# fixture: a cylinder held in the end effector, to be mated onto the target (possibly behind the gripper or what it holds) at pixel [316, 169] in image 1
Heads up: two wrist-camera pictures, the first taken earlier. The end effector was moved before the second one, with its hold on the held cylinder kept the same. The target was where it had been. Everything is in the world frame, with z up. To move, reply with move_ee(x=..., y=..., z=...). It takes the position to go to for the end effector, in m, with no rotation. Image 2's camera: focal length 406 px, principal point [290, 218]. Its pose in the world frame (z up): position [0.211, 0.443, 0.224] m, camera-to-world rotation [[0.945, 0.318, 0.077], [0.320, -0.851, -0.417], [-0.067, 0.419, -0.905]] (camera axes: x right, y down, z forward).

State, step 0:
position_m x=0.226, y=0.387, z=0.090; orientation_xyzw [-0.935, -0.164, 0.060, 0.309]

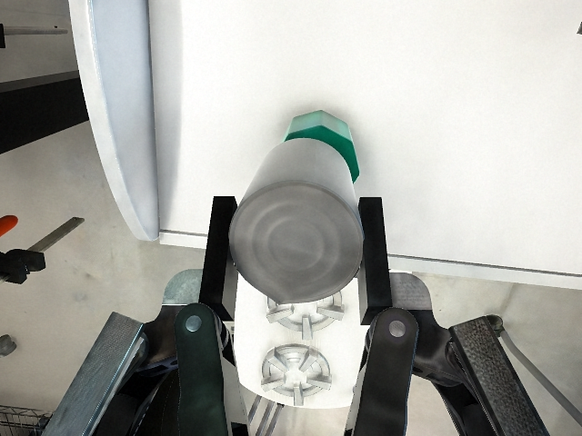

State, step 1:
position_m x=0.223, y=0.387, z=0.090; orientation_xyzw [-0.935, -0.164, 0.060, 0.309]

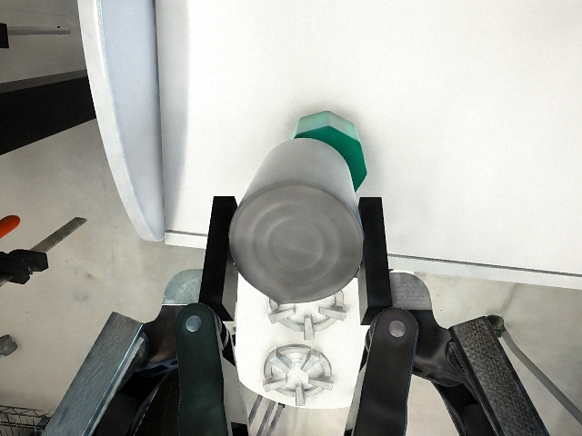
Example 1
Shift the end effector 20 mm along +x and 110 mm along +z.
move_ee(x=0.243, y=0.387, z=0.200)

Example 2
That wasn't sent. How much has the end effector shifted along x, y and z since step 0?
x=-0.003, y=0.000, z=0.000

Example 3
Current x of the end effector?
0.223

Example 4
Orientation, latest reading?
[-0.935, -0.164, 0.060, 0.309]
